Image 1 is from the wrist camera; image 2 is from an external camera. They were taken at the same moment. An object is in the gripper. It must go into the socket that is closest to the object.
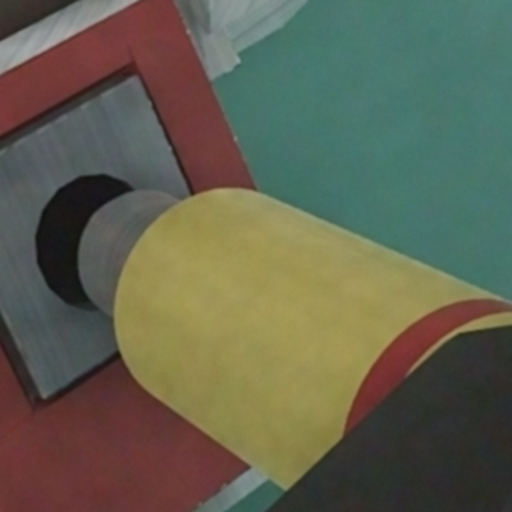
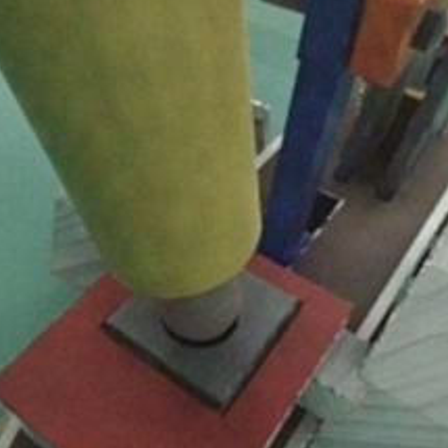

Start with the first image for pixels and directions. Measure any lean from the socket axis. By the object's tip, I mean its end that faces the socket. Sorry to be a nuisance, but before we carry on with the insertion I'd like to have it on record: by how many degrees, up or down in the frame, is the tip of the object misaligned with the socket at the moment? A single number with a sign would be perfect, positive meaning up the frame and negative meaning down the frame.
+11°
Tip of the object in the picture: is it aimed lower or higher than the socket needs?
higher
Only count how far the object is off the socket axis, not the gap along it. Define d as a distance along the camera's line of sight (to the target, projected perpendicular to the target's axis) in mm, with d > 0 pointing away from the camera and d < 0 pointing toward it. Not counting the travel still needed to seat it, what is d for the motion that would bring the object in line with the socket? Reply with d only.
-1.9
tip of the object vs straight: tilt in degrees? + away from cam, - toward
+3°
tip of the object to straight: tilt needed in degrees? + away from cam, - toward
-3°
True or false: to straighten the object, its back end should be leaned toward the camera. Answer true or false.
false
